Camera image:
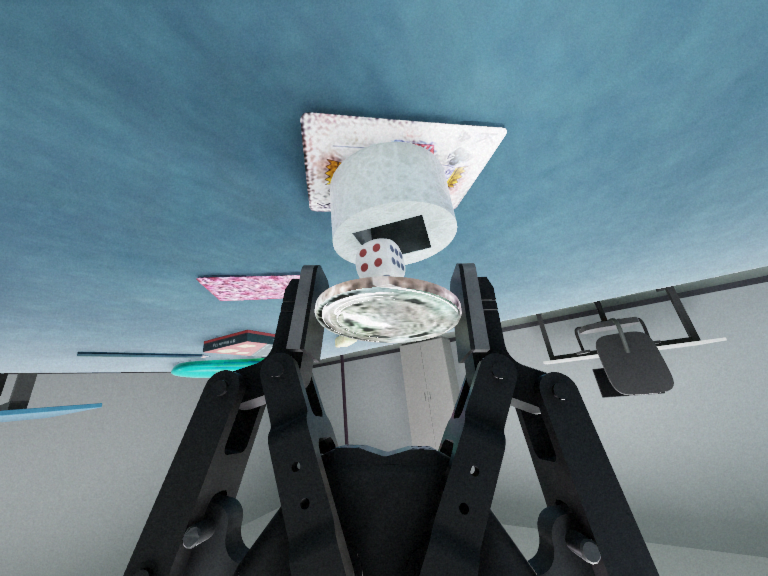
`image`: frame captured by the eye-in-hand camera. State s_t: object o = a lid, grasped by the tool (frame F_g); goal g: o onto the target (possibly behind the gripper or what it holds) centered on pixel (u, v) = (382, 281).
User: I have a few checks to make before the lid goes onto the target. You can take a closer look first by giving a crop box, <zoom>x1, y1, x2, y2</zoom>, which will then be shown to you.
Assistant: <zoom>310, 200, 510, 400</zoom>
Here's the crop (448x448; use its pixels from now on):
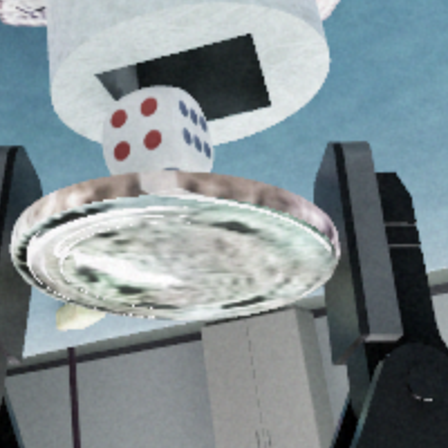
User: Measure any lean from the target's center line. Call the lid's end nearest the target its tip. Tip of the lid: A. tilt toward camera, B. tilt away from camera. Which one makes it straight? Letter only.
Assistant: A
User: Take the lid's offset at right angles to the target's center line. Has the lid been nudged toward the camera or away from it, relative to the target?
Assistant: Toward it
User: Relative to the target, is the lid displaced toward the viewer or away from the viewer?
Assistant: Toward the viewer
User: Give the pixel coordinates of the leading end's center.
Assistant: [174, 253]
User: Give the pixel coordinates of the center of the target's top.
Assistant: [163, 182]
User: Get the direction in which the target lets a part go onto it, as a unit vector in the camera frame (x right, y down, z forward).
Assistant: [-0.11, -0.93, 0.35]
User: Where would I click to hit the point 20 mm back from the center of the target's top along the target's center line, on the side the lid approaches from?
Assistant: [174, 279]
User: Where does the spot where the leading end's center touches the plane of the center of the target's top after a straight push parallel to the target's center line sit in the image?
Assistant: [165, 176]
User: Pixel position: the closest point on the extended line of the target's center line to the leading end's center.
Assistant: [172, 256]
